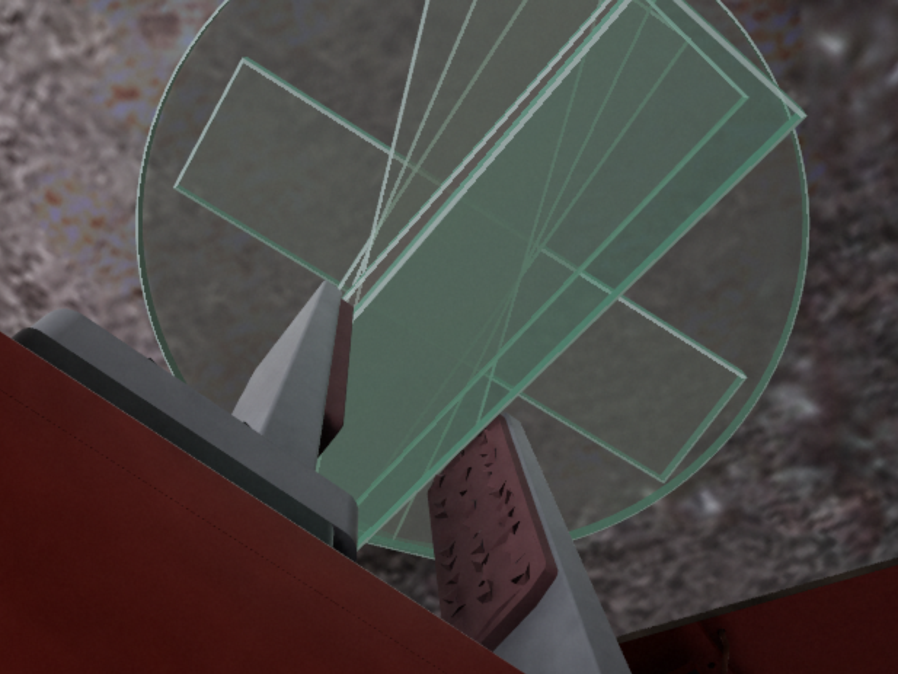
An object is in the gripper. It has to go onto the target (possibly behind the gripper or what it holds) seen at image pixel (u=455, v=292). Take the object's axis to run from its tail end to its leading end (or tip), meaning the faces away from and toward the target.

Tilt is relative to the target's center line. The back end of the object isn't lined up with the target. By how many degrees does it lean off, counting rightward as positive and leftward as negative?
-3.7°
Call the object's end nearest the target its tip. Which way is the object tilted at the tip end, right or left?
Right
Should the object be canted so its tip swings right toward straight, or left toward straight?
Left
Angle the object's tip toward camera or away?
away
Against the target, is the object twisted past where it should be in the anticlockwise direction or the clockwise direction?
anticlockwise
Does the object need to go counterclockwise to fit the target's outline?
No
